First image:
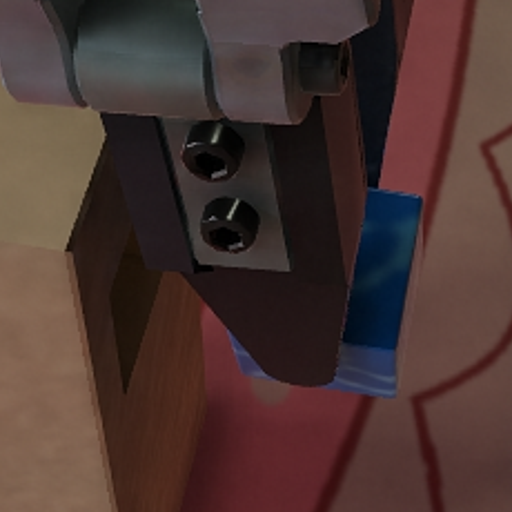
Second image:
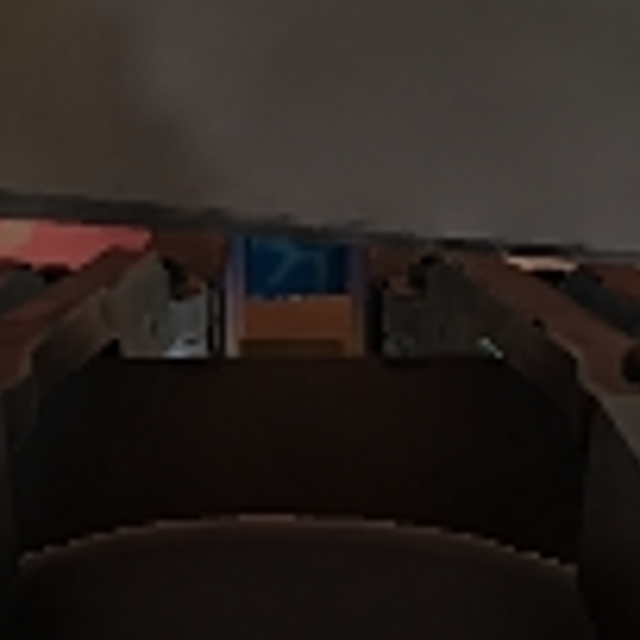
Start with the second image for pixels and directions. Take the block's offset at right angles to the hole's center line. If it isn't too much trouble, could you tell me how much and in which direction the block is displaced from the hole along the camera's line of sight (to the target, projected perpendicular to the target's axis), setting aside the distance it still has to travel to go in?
4 mm toward the camera

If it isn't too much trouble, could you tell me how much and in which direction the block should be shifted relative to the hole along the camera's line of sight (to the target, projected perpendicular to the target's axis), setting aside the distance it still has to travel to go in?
4 mm away from the camera
